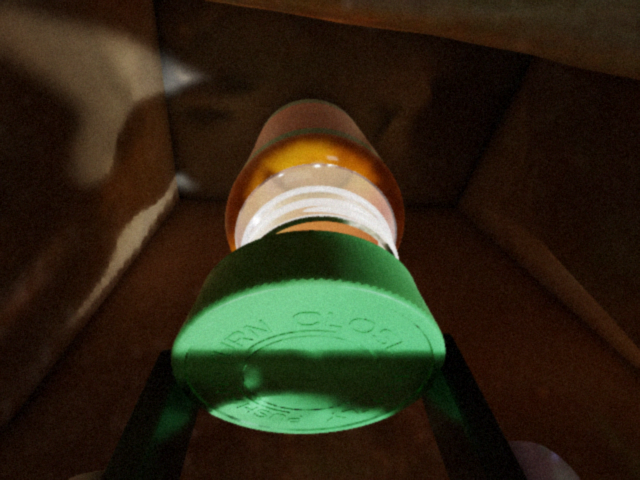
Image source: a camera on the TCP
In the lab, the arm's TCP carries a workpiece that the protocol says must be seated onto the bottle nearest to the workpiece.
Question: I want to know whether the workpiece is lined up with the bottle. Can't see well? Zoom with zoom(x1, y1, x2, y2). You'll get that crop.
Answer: zoom(150, 110, 470, 430)
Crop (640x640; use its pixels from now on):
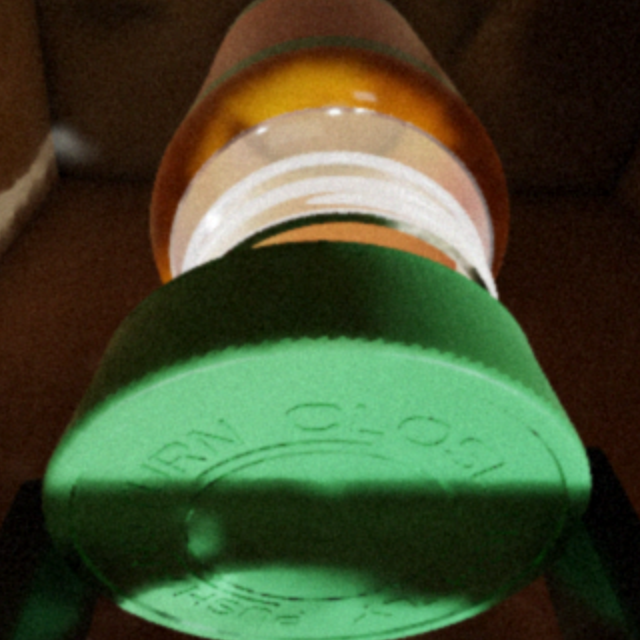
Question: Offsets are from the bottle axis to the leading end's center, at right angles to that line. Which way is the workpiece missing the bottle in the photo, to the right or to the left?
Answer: It's missing it to the left.
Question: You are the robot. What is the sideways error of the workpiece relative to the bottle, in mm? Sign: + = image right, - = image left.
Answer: -4 mm
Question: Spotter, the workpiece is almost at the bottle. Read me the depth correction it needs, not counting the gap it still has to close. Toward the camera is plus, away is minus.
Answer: -3 mm
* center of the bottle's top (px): (341,354)
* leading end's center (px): (320,420)
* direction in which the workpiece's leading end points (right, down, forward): [-0.04, -0.57, 0.82]
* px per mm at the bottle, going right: 5.2
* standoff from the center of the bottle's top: 18 mm
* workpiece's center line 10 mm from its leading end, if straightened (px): (322,476)
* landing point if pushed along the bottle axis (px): (318,344)
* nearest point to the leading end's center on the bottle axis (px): (347,430)
